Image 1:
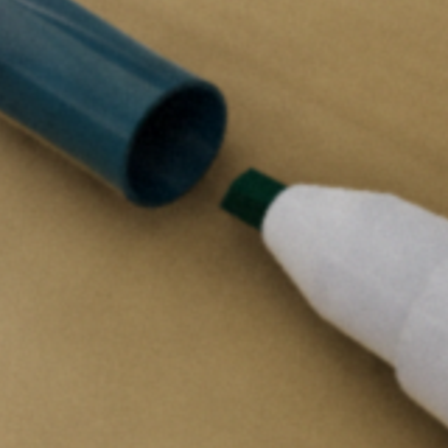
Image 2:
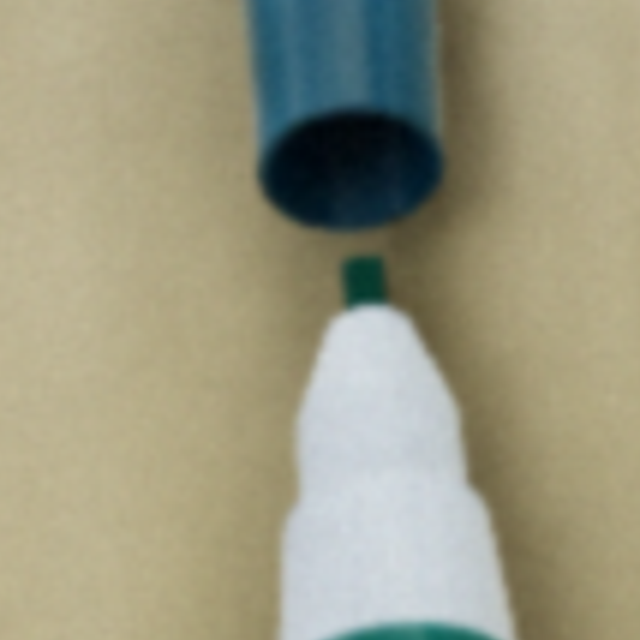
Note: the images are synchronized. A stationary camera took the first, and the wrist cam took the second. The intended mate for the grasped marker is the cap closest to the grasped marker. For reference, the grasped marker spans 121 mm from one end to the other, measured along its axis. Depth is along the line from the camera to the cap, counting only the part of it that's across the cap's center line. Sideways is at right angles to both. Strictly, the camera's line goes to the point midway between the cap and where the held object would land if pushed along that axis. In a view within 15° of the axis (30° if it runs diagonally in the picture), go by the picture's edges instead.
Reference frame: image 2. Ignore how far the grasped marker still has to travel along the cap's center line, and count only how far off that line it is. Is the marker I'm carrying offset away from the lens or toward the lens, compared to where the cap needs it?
It's offset away from the lens.
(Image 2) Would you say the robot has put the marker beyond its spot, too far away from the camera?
Yes
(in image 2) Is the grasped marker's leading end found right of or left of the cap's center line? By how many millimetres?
0.4 mm right
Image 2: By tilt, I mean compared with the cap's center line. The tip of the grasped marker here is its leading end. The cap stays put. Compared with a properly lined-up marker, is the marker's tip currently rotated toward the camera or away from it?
The tip is rotated 3° away from the camera.
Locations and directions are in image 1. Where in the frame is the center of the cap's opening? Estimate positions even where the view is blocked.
(176, 145)
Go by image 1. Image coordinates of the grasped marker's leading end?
(225, 188)
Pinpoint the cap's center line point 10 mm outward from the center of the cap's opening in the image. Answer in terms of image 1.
(251, 193)
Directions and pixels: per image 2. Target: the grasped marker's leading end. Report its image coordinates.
(363, 258)
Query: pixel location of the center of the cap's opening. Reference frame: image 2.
(351, 171)
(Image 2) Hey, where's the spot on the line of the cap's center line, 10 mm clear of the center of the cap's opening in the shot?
(359, 284)
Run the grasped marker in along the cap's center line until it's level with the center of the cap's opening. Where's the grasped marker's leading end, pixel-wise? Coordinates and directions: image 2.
(357, 189)
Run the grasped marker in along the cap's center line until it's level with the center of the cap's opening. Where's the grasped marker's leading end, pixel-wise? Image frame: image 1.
(180, 159)
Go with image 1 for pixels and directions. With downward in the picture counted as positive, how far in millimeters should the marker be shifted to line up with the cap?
-1.0 mm
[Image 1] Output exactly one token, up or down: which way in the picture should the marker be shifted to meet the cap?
up
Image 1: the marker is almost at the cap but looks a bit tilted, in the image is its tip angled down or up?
its tip is angled down.
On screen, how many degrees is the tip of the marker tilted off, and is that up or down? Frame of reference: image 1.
2°, down
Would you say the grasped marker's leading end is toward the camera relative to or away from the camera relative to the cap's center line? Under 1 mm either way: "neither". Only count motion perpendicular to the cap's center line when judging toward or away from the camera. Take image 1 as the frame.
away
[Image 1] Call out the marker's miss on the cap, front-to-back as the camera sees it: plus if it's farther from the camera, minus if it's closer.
+1.9 mm
